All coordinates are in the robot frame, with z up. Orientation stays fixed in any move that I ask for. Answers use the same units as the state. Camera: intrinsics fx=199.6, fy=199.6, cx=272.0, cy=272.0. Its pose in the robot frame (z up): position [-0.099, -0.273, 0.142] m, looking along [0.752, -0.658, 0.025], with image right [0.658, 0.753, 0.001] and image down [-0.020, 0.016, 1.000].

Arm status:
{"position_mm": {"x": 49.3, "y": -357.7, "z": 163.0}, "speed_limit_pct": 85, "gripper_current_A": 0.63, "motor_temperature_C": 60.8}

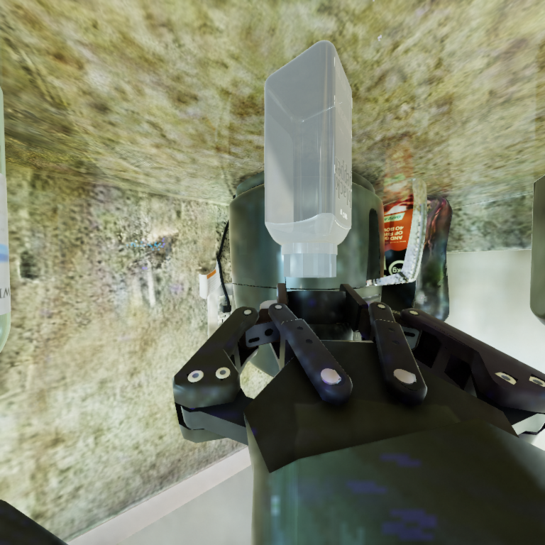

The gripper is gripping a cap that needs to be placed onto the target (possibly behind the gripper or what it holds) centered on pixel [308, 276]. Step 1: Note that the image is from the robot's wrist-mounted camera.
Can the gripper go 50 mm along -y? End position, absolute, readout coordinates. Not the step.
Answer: {"x": 49.3, "y": -407.7, "z": 163.0}

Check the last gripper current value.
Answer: 0.63 A
